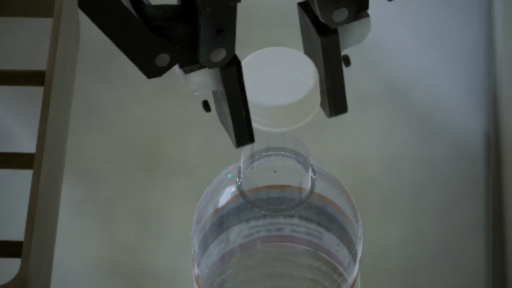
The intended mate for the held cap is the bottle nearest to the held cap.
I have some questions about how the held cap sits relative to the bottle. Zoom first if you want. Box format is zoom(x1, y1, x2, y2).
zoom(170, 0, 410, 240)
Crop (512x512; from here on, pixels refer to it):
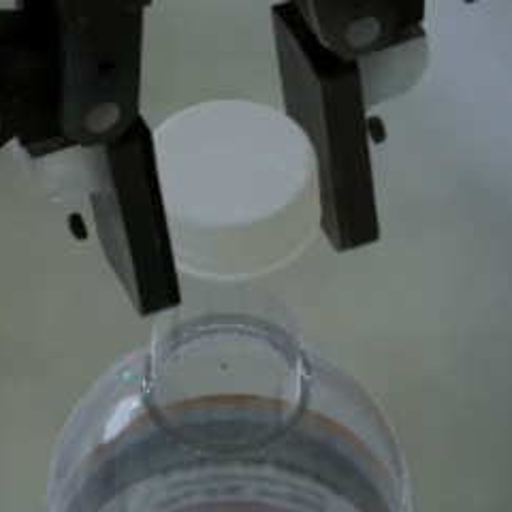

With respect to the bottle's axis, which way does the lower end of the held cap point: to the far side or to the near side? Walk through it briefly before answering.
If it were straight, the held cap would be seen about 38° from end-on
It's seen about 42° from end-on
Its top leans 42 - 38 = 4° to the far side, so its lower end points to the near side
=> Near side
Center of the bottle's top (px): x=226, y=378
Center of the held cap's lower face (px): x=230, y=214
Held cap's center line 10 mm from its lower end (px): x=228, y=171
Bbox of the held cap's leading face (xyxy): [139, 147, 321, 283]
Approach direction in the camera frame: [0.01, 0.60, 0.80]
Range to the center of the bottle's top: 68.1 cm
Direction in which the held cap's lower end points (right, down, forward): [0.03, 0.65, 0.76]
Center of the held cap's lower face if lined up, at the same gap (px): x=225, y=216
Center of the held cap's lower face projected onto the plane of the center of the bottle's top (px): x=231, y=376
